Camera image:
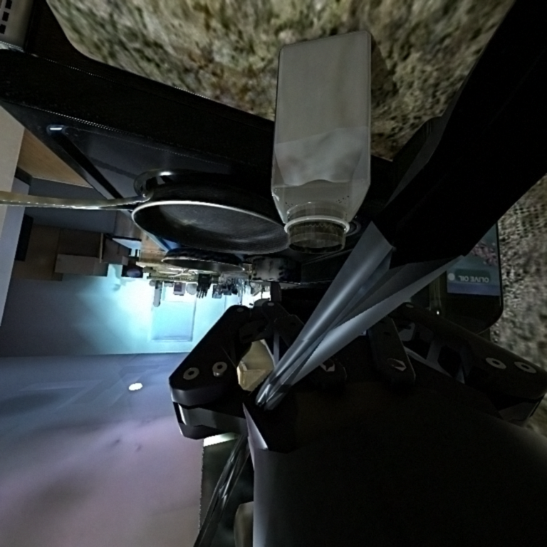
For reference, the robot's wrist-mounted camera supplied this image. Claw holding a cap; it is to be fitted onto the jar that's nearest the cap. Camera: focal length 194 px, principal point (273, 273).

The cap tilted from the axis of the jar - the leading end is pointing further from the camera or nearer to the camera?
nearer
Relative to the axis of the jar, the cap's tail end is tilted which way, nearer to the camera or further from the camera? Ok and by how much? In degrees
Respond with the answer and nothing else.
further, 12°
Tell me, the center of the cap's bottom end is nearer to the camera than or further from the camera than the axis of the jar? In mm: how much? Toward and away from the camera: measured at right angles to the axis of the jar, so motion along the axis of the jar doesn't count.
Unclear from this view: somewhere between 26.0 mm nearer and 11.0 mm nearer. I'd look again from closer, or from another side.
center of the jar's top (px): (315, 247)
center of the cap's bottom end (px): (312, 293)
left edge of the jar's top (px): (287, 247)
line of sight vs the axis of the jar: 76°
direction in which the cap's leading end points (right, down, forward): [0.00, -1.00, -0.09]
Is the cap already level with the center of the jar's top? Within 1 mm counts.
no
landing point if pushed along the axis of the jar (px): (314, 242)
